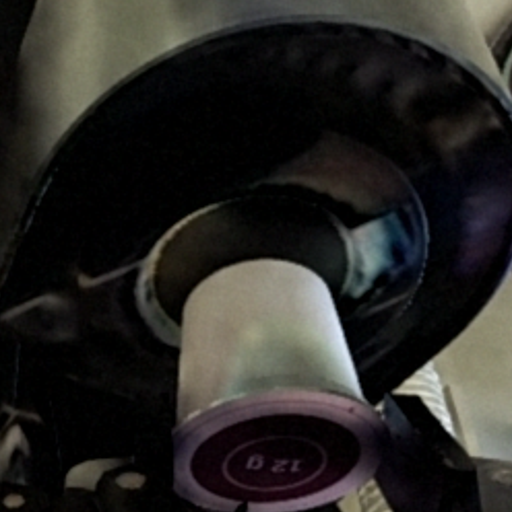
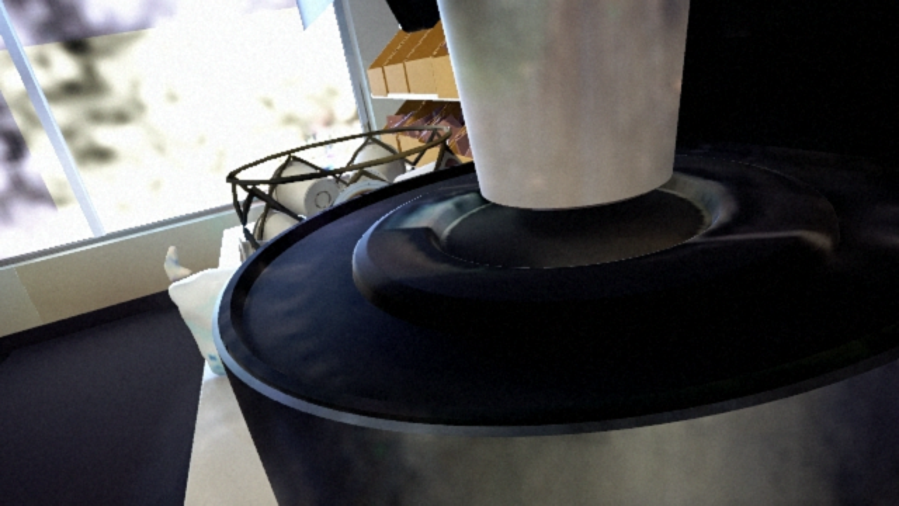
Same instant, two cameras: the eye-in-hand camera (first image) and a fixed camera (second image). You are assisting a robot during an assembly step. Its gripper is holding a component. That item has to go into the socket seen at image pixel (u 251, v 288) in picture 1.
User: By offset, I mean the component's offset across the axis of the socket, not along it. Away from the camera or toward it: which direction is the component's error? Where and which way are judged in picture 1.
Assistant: Away from the camera.
